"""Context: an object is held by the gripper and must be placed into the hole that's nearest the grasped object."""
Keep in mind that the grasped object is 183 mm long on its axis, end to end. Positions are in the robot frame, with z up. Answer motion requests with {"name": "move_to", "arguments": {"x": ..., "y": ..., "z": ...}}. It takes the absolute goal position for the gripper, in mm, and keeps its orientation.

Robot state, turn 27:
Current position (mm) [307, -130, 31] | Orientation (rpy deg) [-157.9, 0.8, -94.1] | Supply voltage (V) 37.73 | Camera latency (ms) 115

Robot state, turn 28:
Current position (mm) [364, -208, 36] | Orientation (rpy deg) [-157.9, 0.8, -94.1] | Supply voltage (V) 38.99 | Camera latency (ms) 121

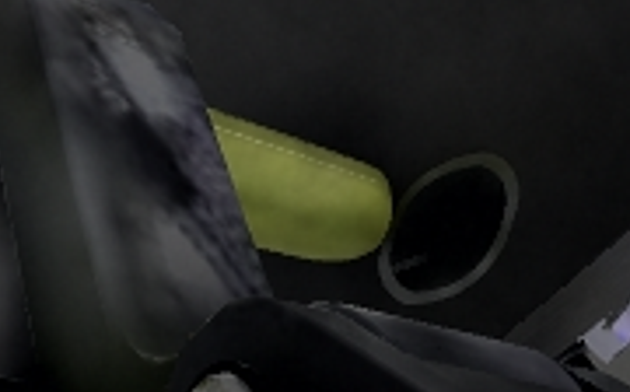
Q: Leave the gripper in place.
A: {"name": "move_to", "arguments": {"x": 364, "y": -208, "z": 36}}
